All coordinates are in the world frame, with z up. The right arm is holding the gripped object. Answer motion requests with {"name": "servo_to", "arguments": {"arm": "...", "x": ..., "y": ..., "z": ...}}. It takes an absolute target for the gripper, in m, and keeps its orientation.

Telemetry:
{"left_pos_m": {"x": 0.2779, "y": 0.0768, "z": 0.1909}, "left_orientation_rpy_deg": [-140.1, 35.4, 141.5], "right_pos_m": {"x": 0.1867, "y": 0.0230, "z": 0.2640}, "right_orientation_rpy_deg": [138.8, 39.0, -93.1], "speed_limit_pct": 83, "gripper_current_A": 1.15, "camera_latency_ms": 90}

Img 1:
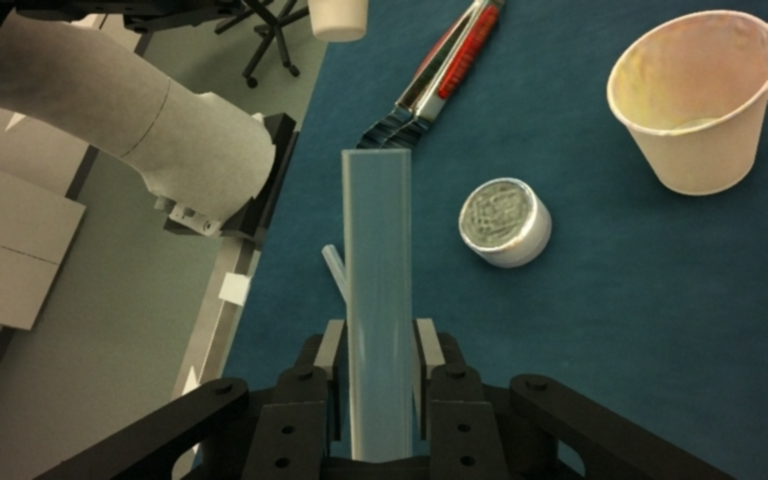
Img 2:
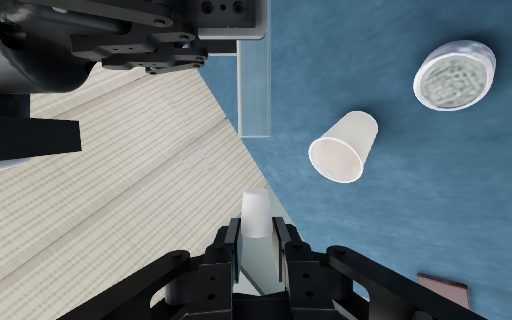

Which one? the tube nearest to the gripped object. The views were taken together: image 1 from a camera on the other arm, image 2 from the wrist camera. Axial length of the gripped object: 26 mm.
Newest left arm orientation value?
[-140.1, 35.4, 141.5]

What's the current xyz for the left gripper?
{"x": 0.2779, "y": 0.0768, "z": 0.1909}
